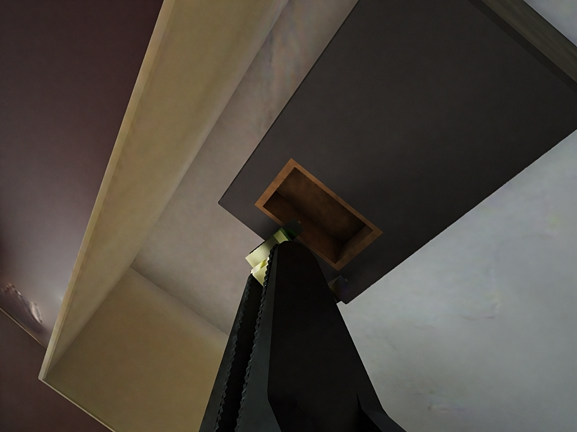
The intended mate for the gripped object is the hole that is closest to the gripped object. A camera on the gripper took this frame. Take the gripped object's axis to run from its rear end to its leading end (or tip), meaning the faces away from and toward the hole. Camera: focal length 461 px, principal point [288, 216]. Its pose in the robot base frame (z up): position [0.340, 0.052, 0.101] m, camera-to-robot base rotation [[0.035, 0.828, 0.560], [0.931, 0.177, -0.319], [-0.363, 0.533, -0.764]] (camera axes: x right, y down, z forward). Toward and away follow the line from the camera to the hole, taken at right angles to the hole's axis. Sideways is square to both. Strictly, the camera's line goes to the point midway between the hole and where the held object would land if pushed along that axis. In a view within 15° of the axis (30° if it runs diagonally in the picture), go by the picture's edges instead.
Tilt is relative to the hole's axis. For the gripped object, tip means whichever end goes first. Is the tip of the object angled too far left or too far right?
Too far right

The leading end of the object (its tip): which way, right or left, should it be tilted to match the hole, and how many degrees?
Left, 11.0°

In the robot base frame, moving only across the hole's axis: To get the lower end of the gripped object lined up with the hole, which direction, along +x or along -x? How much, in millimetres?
8.9 mm -x

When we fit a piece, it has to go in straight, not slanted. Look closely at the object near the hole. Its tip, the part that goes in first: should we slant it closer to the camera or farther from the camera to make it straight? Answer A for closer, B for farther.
A

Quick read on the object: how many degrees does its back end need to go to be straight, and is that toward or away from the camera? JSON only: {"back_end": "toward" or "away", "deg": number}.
{"back_end": "away", "deg": 2.9}

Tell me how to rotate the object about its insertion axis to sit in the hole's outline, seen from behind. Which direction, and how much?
Counterclockwise, 6.9 degrees

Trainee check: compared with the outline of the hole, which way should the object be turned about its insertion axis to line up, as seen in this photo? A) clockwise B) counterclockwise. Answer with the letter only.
B

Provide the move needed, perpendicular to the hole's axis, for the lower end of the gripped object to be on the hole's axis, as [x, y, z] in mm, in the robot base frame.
[-8.9, 0.8, 0.0]

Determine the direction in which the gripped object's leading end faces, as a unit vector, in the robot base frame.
[0.12, 0.16, -0.98]

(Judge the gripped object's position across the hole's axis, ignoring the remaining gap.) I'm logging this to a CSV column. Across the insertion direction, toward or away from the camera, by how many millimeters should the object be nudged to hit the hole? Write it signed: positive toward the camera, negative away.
8.5

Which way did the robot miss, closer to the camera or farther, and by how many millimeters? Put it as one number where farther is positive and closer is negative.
+8.5 mm

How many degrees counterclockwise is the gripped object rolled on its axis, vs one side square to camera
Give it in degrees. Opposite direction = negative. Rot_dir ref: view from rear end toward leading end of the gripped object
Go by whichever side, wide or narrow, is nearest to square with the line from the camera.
-7.8
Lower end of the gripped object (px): [309, 260]
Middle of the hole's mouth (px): [315, 217]
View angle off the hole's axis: 38.5 deg
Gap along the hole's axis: 1.6 mm
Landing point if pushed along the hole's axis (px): [312, 255]
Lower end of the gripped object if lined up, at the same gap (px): [313, 222]
